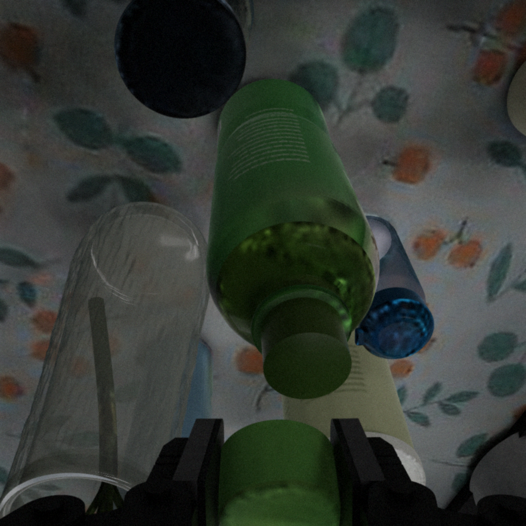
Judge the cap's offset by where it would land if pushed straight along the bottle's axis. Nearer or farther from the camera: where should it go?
nearer

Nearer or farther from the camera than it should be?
farther

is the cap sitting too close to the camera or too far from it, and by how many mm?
too far from the camera, 3 mm

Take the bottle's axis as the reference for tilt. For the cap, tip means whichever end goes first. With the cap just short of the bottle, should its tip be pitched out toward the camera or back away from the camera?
Back away from the camera

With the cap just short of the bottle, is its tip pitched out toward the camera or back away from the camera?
Out toward the camera

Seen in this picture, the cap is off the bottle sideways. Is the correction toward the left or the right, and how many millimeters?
Toward the right, 11 mm

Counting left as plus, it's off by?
11 mm

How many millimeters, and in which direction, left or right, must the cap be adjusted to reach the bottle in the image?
11 mm, right
